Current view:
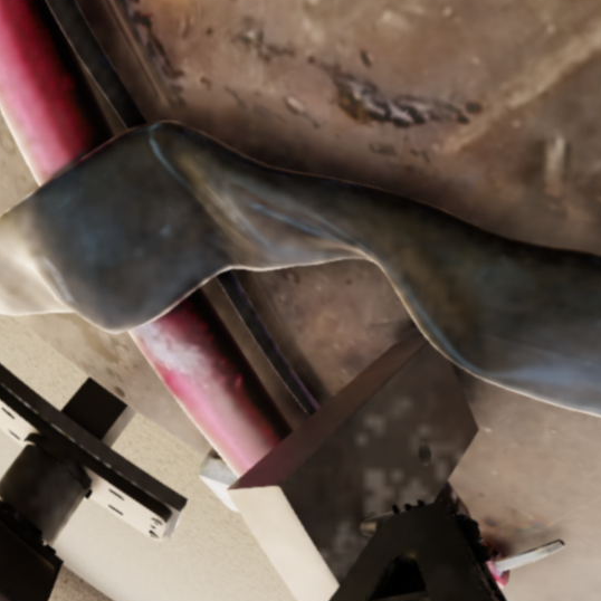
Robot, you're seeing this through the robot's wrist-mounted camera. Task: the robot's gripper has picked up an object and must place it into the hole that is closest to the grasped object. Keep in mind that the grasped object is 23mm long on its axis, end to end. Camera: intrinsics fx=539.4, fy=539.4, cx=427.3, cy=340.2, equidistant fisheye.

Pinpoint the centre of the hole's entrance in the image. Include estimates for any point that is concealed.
(370, 526)

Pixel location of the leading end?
(364, 526)

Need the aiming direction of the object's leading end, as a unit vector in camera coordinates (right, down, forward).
[-0.83, 0.26, 0.49]

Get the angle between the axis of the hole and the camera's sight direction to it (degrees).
51

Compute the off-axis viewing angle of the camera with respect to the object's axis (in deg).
50

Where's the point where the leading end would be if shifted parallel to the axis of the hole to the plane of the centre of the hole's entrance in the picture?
(361, 526)

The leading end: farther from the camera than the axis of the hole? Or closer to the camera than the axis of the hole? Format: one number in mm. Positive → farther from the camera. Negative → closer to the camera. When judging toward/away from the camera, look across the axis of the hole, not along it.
-3

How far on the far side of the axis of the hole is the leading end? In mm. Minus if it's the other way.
-3

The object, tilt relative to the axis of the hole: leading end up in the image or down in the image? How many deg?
1° down
